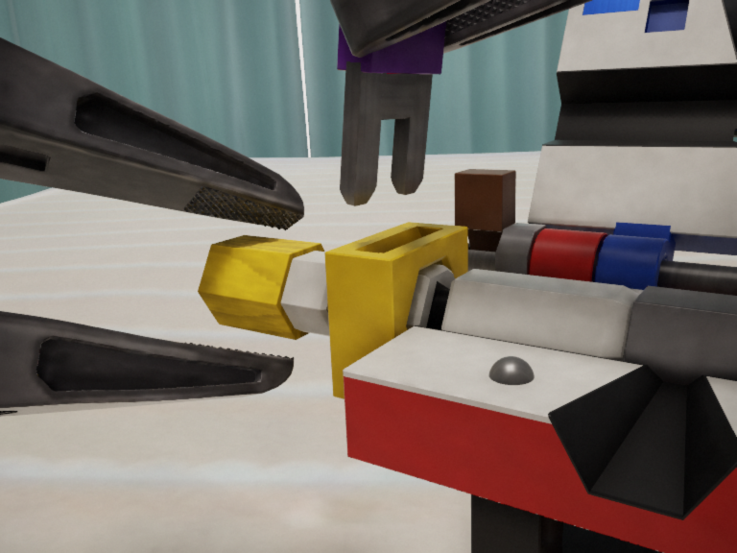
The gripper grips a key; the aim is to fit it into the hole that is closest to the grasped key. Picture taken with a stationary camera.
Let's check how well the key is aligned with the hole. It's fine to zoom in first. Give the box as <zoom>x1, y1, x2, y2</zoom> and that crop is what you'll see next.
<zoom>160, 0, 510, 350</zoom>
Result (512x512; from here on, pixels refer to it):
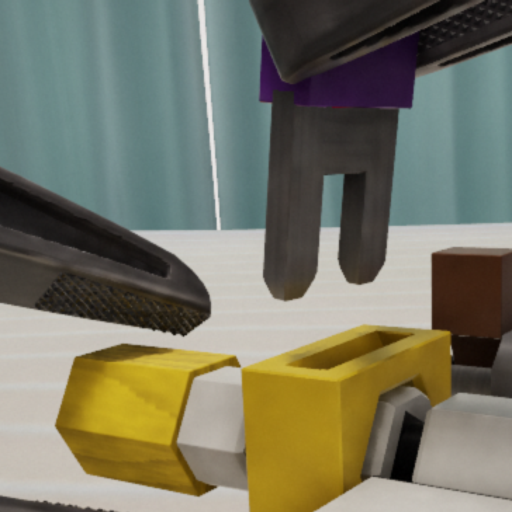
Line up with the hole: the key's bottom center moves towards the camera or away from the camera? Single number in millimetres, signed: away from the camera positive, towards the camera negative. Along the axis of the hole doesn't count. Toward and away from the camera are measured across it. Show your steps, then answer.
Bottom at (326, 290), hole at (354, 348)
Gap along the axis ≈ 7.9 mm
Pushed straight in, it lands at (328, 345)
Its miss has a component of 3.6 px away from the camera
Scale that way ≈ 1.52 px/mm
Offset = 3.6 / 1.52 = 2.4 mm
Answer: -2.4
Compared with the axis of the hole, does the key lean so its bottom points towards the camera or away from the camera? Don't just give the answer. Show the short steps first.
If it were straight, the key would be seen about 81° from end-on
It's seen about 78° from end-on
Its top leans 81 - 78 = 3° towards the camera, so its bottom points away from the camera
Answer: Away
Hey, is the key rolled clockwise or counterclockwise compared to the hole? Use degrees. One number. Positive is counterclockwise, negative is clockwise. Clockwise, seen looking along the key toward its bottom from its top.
-4
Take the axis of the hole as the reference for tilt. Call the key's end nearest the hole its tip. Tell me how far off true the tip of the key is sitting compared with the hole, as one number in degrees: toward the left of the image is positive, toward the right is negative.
6°
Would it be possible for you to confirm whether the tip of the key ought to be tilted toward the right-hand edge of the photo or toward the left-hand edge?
It ought to be tilted toward the right-hand edge.
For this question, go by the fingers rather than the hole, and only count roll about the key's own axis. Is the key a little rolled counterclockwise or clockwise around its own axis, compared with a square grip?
Clockwise
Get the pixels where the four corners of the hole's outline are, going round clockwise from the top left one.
(284, 365), (377, 330), (415, 333), (326, 370)
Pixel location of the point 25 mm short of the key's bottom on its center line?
(339, 102)
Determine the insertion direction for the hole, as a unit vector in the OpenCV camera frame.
[0.04, 0.96, 0.26]
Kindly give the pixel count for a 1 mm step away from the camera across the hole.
1.5
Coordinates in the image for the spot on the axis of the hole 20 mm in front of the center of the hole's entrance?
(349, 201)
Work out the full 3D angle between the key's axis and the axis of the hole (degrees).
7 degrees
